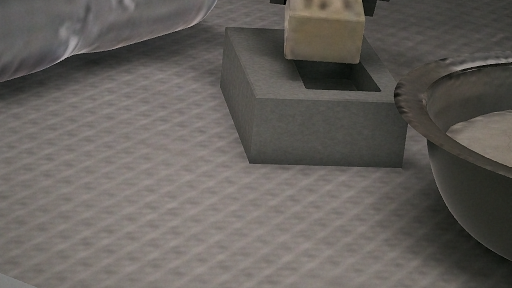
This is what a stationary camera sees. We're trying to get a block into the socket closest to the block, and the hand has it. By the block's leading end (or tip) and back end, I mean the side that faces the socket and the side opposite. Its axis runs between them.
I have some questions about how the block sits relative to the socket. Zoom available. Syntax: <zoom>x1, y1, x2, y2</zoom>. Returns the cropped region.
<zoom>220, 0, 430, 210</zoom>
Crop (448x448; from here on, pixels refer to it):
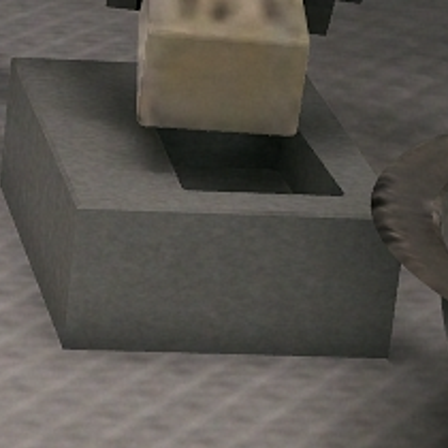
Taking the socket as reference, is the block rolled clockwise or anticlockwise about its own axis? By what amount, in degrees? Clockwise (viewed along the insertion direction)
7° clockwise
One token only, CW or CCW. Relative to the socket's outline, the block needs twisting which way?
CCW
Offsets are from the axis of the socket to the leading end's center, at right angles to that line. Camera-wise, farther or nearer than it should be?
Farther
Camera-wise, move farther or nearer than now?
Nearer
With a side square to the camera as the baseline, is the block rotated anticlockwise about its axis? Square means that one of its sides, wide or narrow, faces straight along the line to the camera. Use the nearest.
Yes
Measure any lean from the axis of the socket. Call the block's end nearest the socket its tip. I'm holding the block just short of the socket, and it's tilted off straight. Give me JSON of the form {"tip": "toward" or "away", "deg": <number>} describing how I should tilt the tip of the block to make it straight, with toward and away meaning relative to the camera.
{"tip": "toward", "deg": 13}
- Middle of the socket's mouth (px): x=238, y=148
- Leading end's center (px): x=210, y=65
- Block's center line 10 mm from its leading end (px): x=217, y=12
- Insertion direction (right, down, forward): [-0.09, 0.93, 0.36]
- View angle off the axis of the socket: 72°
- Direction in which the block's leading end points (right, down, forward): [-0.09, 0.82, 0.57]
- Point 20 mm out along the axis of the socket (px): x=252, y=32
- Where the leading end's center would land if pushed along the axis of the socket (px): x=202, y=137
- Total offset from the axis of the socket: 7.4 mm
